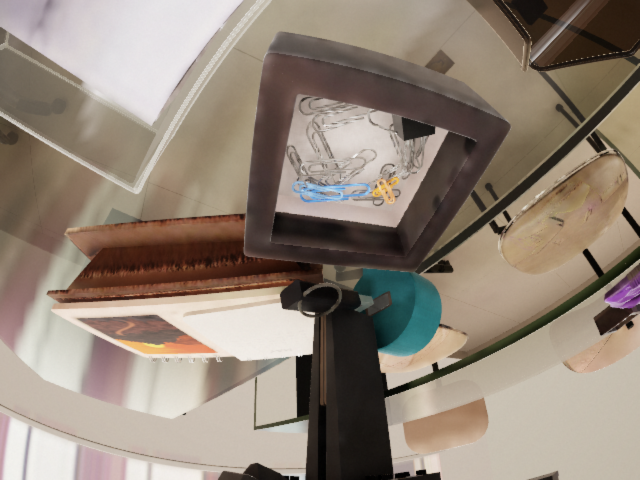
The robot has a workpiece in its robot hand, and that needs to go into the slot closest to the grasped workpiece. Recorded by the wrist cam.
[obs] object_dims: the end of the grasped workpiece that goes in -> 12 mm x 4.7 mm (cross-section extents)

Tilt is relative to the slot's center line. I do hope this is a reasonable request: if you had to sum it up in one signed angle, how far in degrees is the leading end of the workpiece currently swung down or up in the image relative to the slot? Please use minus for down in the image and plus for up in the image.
+8.7°
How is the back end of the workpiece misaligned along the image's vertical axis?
Tilted down
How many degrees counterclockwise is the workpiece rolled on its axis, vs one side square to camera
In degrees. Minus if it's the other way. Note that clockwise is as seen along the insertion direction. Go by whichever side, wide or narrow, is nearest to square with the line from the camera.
30.8
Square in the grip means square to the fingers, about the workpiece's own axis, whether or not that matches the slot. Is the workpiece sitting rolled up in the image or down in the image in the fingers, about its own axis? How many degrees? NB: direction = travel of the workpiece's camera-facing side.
Down, 0.8 degrees
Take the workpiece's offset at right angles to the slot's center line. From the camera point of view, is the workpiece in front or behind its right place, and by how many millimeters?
Behind, 2.9 mm
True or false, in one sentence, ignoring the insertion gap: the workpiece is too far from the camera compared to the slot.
True, it is too far from the camera.
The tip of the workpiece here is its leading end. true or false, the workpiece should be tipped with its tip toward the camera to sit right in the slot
true
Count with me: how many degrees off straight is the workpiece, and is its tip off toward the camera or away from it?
8.7 degrees, away from the camera.
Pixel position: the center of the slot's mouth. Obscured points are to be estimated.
(377, 304)
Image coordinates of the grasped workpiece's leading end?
(364, 305)
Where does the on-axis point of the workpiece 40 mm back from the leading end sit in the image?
(303, 296)
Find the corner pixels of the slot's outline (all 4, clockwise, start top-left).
(367, 304), (387, 292), (389, 304), (368, 316)
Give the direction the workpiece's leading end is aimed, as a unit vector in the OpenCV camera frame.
[0.73, 0.23, 0.64]
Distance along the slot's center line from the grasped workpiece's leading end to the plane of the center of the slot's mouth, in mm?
6.2 mm
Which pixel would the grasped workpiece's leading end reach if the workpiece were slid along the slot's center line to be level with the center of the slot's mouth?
(372, 308)
